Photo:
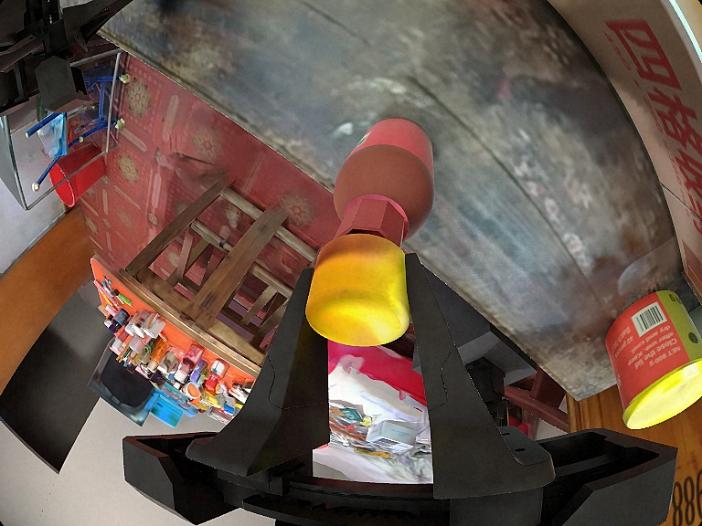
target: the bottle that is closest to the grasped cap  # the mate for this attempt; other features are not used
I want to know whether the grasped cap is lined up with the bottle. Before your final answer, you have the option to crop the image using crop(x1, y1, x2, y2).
crop(310, 170, 480, 340)
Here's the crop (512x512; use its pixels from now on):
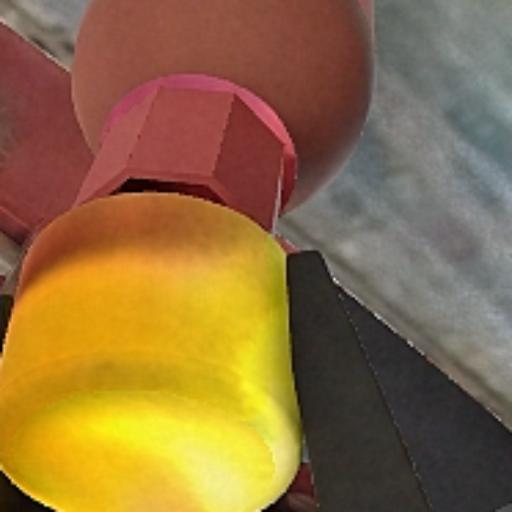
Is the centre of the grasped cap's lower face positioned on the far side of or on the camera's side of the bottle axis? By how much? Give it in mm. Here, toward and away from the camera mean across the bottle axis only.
3 mm to the camera's side
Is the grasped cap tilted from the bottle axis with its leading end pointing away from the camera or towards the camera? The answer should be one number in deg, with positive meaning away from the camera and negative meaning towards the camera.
-6
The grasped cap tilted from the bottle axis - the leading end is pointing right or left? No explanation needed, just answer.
left
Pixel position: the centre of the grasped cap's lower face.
[160, 284]
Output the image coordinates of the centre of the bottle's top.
[168, 256]
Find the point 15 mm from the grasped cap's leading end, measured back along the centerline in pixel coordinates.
[150, 381]
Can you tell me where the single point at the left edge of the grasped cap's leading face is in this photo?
[29, 259]
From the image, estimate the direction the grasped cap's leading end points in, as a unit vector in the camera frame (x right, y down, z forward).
[0.10, -0.73, 0.68]
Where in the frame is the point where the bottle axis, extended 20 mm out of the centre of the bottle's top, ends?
[137, 358]
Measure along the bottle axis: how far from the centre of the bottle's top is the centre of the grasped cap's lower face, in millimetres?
9 mm
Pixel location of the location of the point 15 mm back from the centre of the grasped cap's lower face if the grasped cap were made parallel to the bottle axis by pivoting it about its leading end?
[134, 367]
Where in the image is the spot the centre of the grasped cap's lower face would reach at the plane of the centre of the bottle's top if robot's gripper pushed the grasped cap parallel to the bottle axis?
[173, 241]
